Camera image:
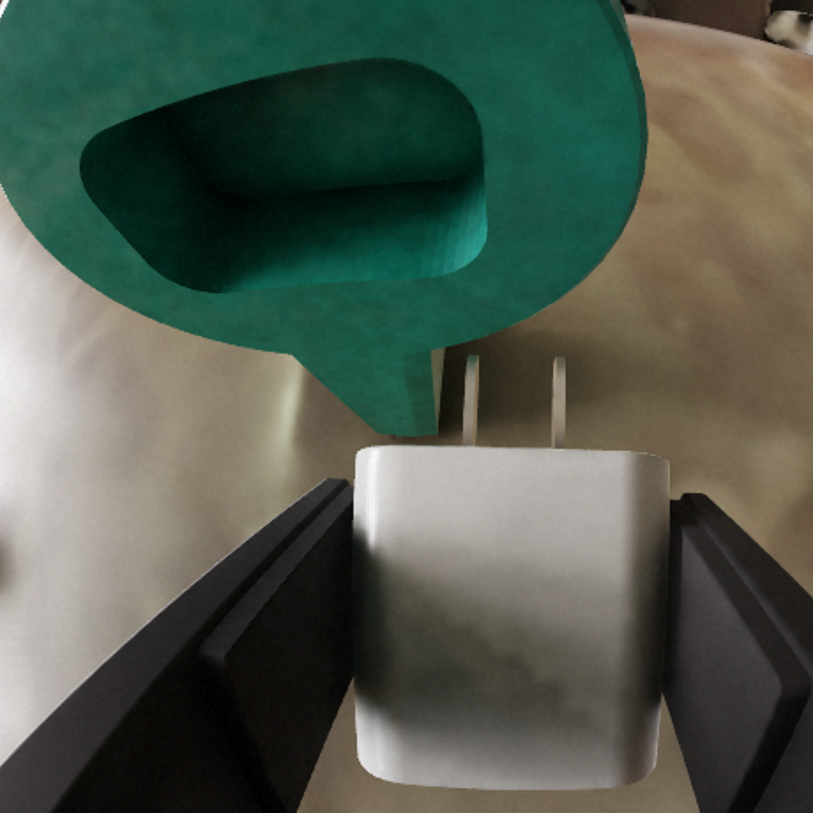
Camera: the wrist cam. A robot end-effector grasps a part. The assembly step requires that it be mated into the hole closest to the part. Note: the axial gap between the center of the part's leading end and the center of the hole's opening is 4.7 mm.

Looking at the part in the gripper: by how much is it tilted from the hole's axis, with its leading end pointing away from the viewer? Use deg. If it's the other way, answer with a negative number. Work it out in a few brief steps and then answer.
If it were straight, the part would be seen about 62° from end-on
It's seen about 71° from end-on
Its back end leans 71 - 62 = 9° away from the viewer, so its leading end points toward the viewer
Answer: -9

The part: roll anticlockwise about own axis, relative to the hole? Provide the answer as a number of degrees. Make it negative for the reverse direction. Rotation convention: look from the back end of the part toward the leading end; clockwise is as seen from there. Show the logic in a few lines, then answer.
Across its leading end, its midline runs from [469, 355] to [563, 358]
Matched to the hole, that would run from [469, 355] to [563, 358]
So it's rolled about 0°
Answer: 0

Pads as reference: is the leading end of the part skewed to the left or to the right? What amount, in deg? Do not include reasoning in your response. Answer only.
1° left

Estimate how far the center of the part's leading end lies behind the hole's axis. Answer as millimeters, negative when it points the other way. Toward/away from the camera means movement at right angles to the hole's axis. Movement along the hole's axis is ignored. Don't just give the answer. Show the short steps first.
Leading end at [516, 356], hole at [273, 202]
Gap along the axis ≈ 4.7 mm
Pushed straight in, it lands at [517, 329]
Its miss has a component of 98.2 px away from the viewer
Scale that way ≈ 4.54 px/mm
Offset = 98.2 / 4.54 = 21.6 mm
Answer: +21.6

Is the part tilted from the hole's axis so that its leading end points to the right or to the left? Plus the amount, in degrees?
2° left

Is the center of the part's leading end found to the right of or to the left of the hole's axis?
Right

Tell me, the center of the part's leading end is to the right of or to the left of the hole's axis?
Right

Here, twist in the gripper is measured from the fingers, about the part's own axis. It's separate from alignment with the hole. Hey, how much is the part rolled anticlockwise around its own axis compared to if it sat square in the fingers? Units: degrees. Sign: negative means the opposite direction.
-1

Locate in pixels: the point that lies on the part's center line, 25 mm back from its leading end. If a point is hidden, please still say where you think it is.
[511, 526]

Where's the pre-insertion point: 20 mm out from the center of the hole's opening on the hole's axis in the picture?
[222, 360]

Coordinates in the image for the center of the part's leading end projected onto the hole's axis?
[261, 233]

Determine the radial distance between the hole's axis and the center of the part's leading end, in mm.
40.4
